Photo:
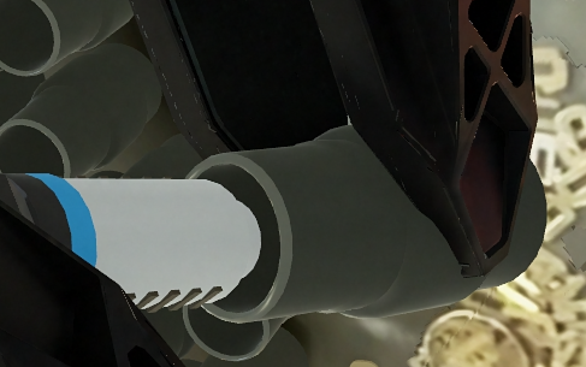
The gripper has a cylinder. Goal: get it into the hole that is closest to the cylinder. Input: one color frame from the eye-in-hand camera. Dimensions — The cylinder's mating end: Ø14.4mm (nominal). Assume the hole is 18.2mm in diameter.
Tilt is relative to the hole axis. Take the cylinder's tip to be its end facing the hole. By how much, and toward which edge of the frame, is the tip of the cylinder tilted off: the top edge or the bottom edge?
3° toward the bottom edge
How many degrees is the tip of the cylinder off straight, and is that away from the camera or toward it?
9°, away from the camera
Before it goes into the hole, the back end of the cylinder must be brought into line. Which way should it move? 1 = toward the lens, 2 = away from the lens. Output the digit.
2
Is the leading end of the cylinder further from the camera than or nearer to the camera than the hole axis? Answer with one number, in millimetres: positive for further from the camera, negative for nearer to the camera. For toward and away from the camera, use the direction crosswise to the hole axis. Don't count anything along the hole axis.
-2.6
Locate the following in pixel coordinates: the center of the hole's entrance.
(225, 238)
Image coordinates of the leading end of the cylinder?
(228, 239)
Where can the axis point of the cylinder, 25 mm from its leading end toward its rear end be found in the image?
(81, 246)
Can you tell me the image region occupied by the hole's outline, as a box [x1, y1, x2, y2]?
[175, 163, 278, 313]
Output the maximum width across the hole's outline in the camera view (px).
151 px
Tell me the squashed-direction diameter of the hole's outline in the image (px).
101 px
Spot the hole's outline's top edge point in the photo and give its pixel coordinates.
(214, 163)
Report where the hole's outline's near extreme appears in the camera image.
(277, 231)
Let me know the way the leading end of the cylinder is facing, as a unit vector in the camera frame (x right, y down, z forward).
[0.72, 0.03, 0.69]
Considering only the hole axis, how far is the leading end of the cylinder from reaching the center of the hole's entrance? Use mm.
2.0 mm
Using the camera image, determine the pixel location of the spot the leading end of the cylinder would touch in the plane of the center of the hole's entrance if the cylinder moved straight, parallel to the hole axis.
(239, 238)
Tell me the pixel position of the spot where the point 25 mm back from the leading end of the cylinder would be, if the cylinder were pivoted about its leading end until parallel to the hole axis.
(59, 261)
